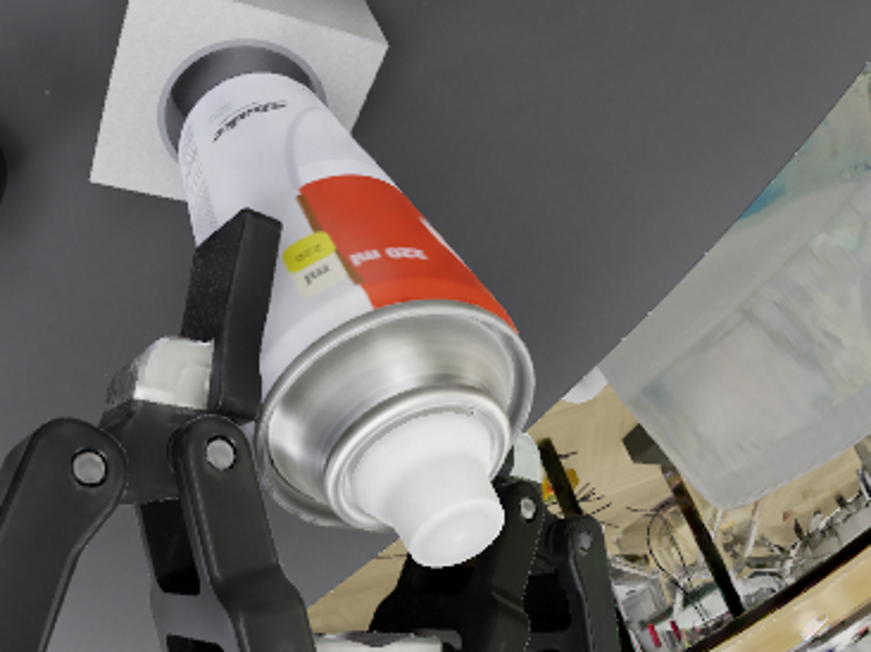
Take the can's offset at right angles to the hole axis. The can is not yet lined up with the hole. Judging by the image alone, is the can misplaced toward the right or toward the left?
Toward the right
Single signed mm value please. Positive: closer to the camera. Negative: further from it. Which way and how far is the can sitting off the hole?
-7.1
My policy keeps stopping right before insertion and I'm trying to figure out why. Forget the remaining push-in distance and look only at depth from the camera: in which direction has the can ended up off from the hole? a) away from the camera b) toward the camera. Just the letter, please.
a
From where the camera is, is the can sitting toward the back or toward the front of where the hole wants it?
back
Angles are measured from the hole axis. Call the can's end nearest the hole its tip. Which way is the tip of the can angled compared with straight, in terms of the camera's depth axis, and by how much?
Away from the camera, 11°
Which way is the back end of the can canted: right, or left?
It's canted right.
